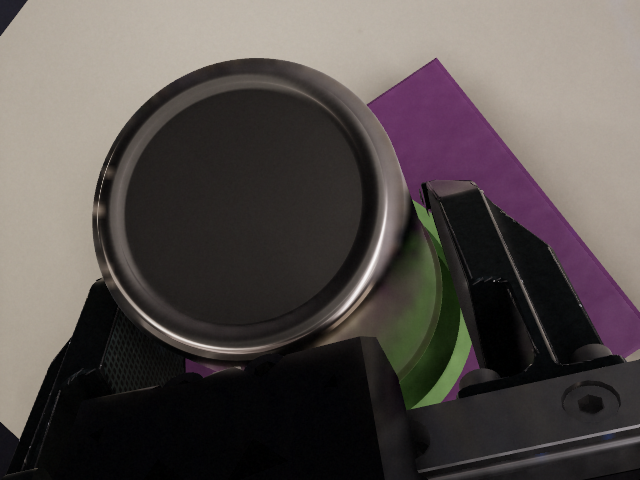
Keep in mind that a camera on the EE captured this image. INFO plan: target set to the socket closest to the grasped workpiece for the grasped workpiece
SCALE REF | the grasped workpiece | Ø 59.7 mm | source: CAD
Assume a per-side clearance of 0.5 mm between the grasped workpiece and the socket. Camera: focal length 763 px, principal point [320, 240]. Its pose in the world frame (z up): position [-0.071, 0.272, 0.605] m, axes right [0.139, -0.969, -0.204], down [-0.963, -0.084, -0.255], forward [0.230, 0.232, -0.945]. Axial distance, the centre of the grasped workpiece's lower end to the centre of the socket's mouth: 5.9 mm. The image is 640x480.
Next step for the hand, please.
Swing the grasped workpiece's rear end 3° left, pivoting on its leading end. Move the grasped workpiece 3.5 mm right and 4.3 mm toward the bottom of the picture. Then slide it straight in.

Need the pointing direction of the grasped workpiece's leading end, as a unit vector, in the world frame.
[0.02, 0.05, -1.00]

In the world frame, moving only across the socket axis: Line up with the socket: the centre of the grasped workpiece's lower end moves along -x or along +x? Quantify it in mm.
3.8 mm -x

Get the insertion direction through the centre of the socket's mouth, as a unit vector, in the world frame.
[0.00, 0.00, -1.00]
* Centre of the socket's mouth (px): [338, 309]
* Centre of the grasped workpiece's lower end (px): [320, 288]
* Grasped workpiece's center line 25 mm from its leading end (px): [302, 269]
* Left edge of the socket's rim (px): [224, 313]
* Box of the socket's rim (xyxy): [224, 196, 459, 432]
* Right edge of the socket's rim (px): [460, 304]
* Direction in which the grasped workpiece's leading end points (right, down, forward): [0.16, 0.23, 0.96]
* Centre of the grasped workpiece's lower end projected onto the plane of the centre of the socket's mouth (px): [325, 292]
